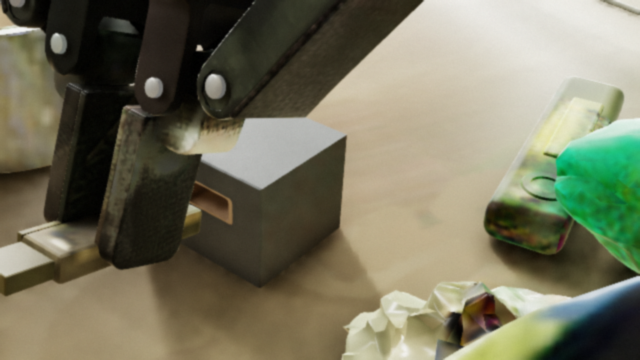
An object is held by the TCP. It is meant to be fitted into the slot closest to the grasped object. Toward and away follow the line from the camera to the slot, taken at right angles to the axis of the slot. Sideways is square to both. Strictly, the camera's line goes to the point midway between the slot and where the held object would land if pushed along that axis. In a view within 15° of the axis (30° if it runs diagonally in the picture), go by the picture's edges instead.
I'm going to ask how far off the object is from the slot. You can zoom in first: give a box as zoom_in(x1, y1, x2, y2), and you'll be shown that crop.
zoom_in(0, 20, 340, 360)
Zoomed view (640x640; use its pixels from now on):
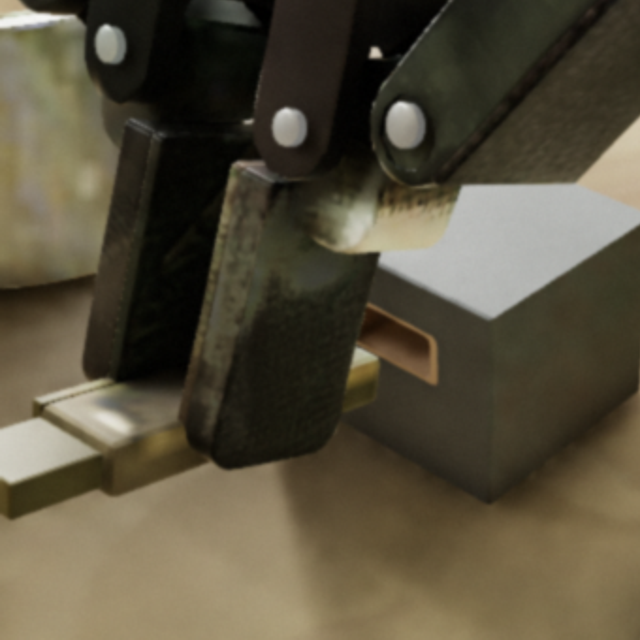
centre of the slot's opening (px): [390, 338]
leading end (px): [341, 359]
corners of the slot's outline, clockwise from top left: [351, 297], [429, 337], [430, 379], [353, 339]
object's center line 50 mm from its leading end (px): [24, 464]
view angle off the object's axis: 48 degrees
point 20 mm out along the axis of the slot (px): [291, 399]
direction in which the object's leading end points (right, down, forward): [0.58, -0.21, 0.79]
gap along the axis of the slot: 14.2 mm
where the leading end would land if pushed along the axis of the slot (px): [411, 316]
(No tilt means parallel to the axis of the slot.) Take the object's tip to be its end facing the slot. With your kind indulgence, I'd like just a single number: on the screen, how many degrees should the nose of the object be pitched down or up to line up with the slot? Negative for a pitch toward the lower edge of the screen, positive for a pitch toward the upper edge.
+10°
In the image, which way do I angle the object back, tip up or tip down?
Tip up
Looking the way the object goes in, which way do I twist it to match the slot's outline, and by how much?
Clockwise, 3°
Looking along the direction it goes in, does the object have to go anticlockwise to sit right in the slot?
No
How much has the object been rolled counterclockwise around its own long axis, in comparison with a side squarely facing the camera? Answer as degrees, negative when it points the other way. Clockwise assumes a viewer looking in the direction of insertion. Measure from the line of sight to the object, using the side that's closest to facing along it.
-33
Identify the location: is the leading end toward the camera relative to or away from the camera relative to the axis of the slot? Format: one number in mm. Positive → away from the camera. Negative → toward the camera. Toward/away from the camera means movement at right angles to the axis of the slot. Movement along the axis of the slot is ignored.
-7.2
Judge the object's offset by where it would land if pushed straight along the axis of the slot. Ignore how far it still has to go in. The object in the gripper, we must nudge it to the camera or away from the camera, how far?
Away from the camera, 7.2 mm.
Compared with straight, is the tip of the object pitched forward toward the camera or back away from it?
The tip is pitched back away from the camera.
